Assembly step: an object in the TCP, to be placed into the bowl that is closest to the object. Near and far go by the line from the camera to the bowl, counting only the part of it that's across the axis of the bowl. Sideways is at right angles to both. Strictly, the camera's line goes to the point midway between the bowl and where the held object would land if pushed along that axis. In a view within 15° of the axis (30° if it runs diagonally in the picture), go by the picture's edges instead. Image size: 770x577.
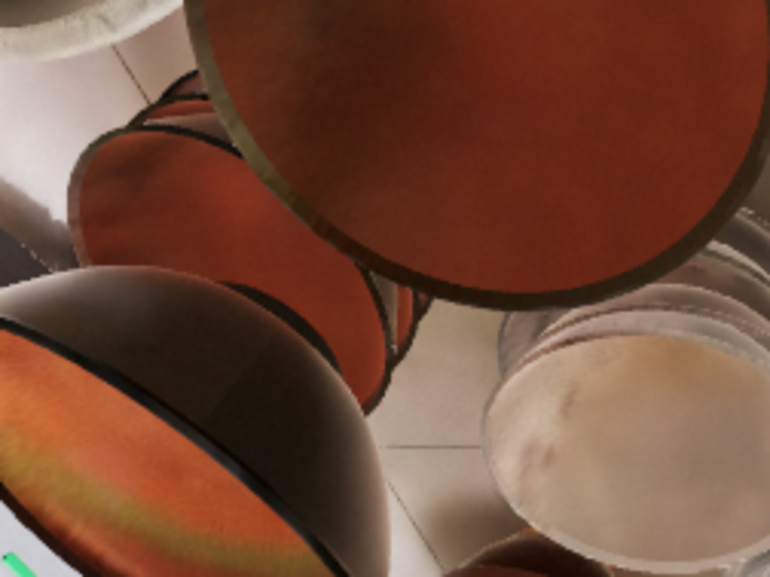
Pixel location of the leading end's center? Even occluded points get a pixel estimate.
x=259, y=357
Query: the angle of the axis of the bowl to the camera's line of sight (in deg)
56 deg
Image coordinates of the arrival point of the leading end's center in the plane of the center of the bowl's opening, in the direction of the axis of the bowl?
x=301, y=304
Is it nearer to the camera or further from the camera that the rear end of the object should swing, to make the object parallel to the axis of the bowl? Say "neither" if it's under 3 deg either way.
neither
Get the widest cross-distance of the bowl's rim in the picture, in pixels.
372 px
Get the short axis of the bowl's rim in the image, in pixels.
216 px
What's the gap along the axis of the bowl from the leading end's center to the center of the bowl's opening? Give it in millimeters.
22.8 mm
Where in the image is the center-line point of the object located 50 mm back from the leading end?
x=147, y=500
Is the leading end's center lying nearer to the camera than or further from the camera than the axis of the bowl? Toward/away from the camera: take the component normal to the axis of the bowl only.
Nearer
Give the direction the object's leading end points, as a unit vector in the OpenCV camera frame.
[0.52, -0.57, 0.64]
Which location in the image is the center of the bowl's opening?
x=211, y=299
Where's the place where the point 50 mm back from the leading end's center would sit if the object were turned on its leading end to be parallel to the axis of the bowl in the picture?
x=145, y=500
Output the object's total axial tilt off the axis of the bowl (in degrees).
1 deg
